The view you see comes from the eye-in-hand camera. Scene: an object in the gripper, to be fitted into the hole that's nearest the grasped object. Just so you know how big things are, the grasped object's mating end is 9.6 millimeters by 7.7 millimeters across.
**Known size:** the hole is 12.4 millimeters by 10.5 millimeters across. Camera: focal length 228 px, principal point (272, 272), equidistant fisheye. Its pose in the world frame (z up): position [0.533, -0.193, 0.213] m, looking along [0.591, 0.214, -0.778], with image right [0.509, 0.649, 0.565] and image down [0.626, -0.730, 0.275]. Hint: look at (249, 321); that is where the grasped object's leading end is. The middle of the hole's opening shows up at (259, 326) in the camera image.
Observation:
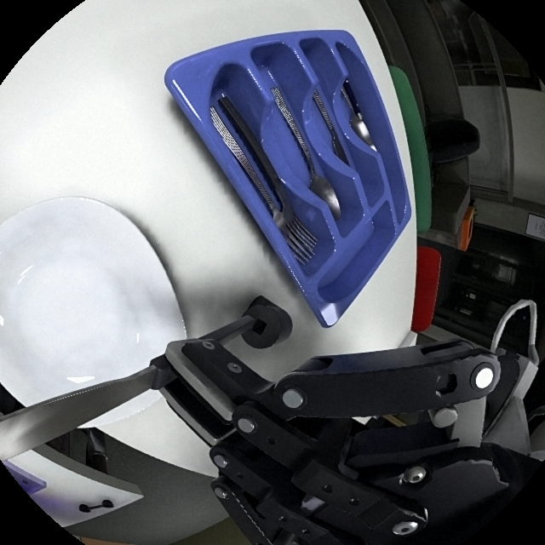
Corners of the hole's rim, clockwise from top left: (257, 317), (267, 323), (261, 335), (251, 329)
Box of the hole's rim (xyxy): [251, 317, 267, 335]
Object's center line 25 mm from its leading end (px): (237, 328)
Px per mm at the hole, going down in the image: 1.1
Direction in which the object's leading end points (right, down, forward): [0.23, 0.01, 0.97]
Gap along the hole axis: 18.9 mm
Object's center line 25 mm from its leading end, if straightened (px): (235, 321)
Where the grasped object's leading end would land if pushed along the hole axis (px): (257, 321)

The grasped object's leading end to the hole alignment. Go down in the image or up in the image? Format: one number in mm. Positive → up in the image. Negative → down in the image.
-5.1

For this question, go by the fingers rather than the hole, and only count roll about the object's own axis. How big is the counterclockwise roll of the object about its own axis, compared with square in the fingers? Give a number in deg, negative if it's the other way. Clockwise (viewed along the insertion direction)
-1

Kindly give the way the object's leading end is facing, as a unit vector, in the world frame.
[0.70, 0.35, -0.63]

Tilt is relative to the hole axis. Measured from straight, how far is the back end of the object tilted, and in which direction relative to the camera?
3°, toward the camera

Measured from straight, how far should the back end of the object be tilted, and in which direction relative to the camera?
3°, away from the camera

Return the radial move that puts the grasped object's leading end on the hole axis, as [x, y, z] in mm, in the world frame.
[3.0, -2.8, 3.5]

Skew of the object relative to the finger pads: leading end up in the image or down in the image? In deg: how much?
0 degrees

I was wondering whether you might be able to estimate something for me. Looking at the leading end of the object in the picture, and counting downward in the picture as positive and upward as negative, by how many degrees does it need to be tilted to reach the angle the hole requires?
+11°

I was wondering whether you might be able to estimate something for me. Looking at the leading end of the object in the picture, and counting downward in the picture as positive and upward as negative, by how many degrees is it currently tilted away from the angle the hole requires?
-11°
